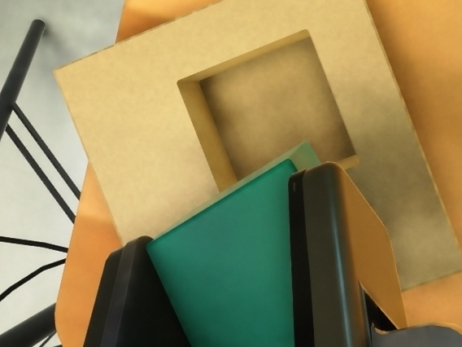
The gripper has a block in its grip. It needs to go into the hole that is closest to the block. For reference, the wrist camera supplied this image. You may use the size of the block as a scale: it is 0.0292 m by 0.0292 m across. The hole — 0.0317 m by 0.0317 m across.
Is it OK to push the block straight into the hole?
No. Roll the block 11 deg clockwise, as seen from its rear end. Move the block 5.0 mm left and 22.9 mm up in the image. Then push it straight in.

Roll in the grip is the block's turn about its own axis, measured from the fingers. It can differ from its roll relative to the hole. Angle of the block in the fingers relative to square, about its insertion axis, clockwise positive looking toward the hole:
-7°
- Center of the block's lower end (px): [284, 236]
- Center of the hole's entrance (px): [266, 122]
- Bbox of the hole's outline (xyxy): [175, 28, 360, 213]
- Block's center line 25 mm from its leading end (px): [263, 278]
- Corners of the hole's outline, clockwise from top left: [175, 81], [307, 28], [360, 164], [227, 213]
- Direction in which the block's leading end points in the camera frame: [0.10, -0.04, 0.99]
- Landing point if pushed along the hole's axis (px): [289, 225]
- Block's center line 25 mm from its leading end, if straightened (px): [264, 280]
